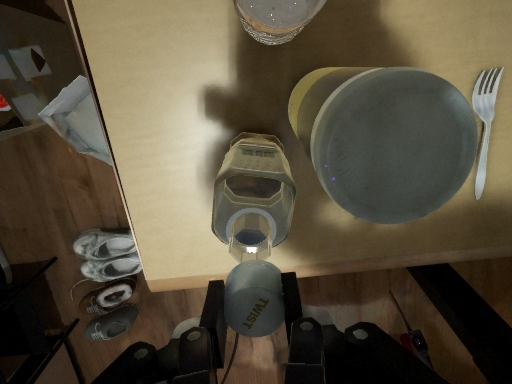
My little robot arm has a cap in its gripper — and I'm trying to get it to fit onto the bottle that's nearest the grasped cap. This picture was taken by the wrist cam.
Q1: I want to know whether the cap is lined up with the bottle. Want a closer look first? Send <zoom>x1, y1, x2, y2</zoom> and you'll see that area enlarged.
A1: <zoom>180, 190, 340, 350</zoom>
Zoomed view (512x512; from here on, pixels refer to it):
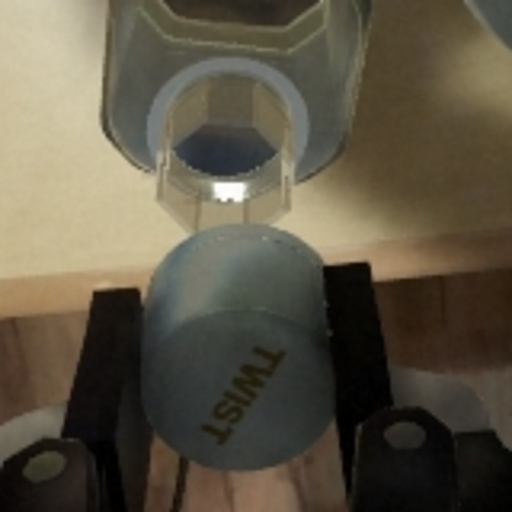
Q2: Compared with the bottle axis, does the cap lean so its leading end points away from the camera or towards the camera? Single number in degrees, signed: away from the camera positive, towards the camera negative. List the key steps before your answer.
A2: If it were straight, the cap would be seen about 35° from end-on
It's seen about 34° from end-on
Its rear end leans 35 - 34 = 1° towards the camera, so its leading end points away from the camera
Answer: 1
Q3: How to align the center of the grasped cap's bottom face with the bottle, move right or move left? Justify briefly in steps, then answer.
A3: Leading end at [241, 308], bottle at [225, 181]
Gap along the axis ≈ 23.4 mm
Pushed straight on, it lands at [243, 232]
Its miss has a component of 20.0 px right
Scale that way ≈ 5.5 px/mm
Offset = 20.0 / 5.5 = 3.6 mm
Answer: left
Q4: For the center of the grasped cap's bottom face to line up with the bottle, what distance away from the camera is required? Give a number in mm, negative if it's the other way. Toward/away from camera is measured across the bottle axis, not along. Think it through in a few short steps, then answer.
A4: Leading end at [241, 308], bottle at [225, 181]
Gap along the axis ≈ 23.4 mm
Pushed straight on, it lands at [243, 232]
Its miss has a component of 49.9 px away from the camera
Scale that way ≈ 4.84 px/mm
Offset = 49.9 / 4.84 = 10.3 mm
Answer: -10.3
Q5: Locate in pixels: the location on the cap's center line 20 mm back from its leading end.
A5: [239, 387]
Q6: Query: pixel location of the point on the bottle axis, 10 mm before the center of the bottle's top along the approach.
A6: [223, 209]
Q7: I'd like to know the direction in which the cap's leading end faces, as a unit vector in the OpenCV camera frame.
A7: [0.01, -0.32, 0.95]
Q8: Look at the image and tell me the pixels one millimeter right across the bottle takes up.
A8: 5.5
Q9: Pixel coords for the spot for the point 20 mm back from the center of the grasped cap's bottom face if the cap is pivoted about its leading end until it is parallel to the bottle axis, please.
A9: [239, 389]
